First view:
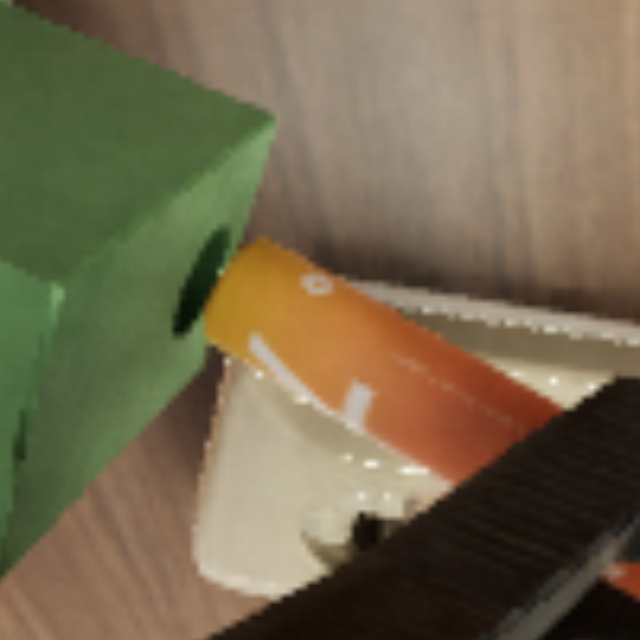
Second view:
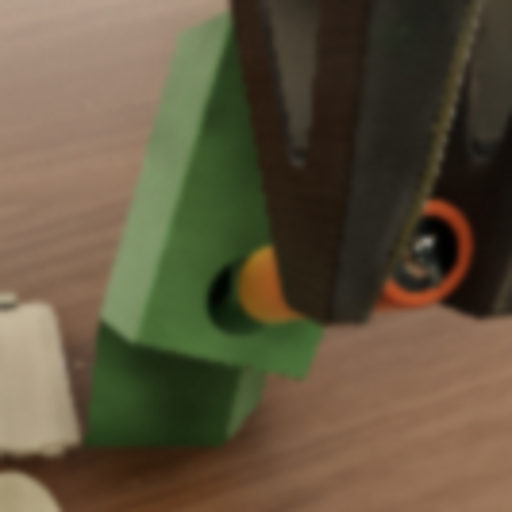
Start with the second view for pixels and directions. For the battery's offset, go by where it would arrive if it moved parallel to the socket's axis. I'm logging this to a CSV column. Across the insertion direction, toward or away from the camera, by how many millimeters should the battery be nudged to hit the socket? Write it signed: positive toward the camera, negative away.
1.8
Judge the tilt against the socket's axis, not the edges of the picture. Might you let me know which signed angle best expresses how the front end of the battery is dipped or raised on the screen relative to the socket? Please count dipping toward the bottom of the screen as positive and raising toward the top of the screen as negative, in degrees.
+9°
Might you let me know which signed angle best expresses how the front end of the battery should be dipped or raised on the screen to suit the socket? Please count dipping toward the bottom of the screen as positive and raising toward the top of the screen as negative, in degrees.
-9°
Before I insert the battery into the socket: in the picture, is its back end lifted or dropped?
Lifted
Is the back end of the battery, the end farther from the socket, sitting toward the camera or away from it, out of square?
Toward the camera
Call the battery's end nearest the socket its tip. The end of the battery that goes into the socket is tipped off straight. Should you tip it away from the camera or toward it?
toward
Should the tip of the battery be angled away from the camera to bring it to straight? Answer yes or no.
no
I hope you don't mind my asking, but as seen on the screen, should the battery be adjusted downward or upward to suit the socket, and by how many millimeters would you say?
Downward, 2.8 mm
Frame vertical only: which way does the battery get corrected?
Toward the bottom
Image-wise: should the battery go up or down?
Down
